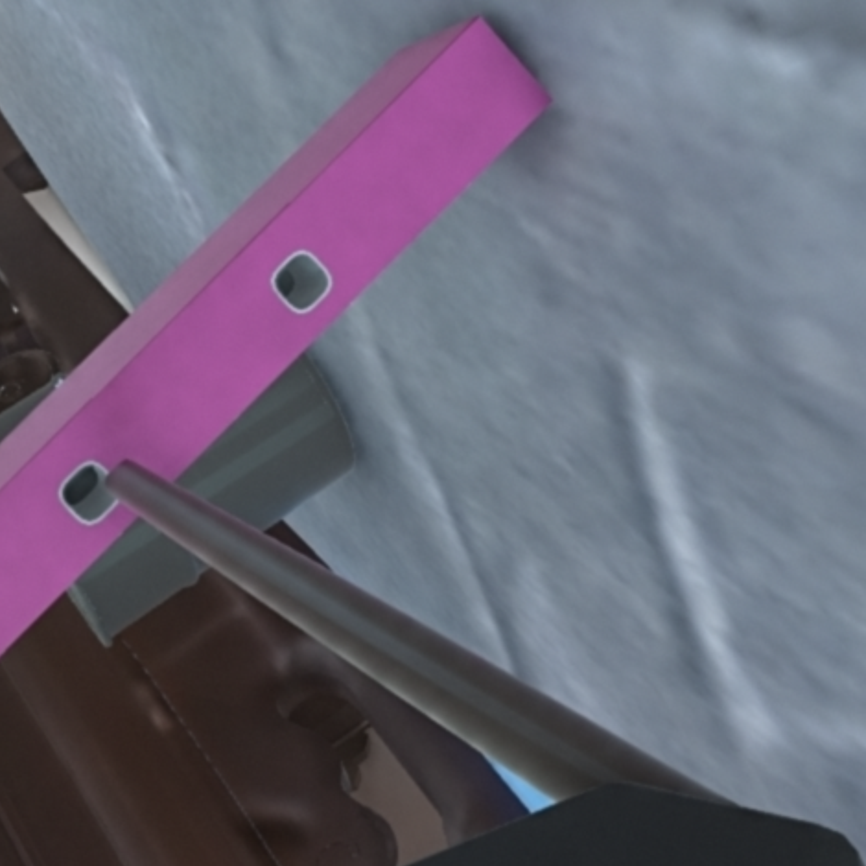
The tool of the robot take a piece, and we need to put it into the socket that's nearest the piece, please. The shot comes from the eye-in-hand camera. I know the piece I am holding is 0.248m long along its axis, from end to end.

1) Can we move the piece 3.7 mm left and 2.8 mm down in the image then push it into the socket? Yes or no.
Yes. It's already straight, so go ahead.
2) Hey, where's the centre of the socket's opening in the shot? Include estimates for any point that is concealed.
(90, 493)
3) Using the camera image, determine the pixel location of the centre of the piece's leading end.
(125, 480)
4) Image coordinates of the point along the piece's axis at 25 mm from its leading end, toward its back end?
(168, 507)
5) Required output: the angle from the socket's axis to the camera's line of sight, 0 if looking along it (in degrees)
13
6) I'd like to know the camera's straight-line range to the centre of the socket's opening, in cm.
21.6 cm
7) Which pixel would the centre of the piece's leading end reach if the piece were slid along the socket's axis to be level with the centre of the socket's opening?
(114, 473)
